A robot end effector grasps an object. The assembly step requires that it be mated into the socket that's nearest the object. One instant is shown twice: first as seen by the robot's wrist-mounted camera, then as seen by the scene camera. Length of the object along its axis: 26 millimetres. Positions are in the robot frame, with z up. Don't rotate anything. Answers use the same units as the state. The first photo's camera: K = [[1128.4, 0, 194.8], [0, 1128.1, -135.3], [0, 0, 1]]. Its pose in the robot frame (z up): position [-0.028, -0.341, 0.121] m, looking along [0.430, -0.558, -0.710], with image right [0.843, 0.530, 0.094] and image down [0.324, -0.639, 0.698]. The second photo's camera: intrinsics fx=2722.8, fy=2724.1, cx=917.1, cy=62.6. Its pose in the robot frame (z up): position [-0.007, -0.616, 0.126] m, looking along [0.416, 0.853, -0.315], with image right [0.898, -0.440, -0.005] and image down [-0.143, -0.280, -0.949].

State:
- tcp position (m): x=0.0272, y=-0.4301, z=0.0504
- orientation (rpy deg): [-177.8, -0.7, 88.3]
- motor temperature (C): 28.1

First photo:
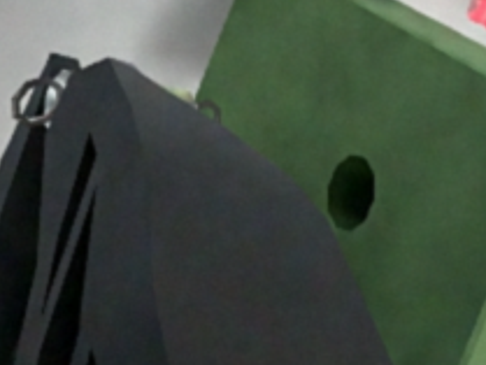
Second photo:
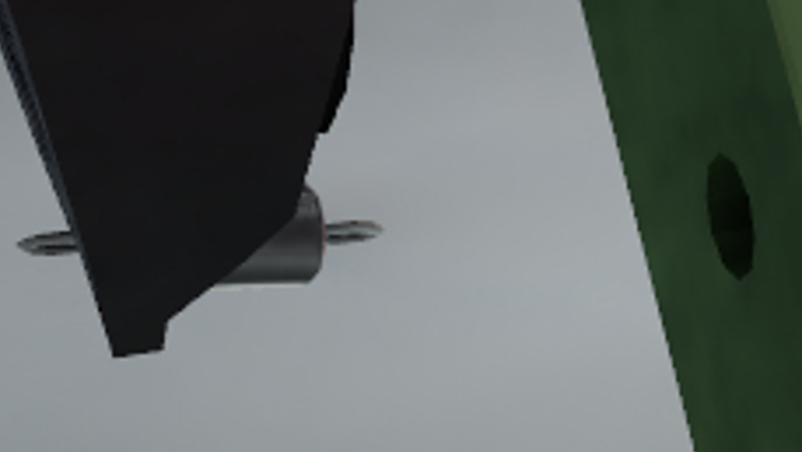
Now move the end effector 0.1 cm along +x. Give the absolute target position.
x=0.0282, y=-0.4301, z=0.0504

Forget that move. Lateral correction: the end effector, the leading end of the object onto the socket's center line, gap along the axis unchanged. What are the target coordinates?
x=0.0272, y=-0.4372, z=0.0497

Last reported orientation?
[-177.8, -0.7, 88.3]
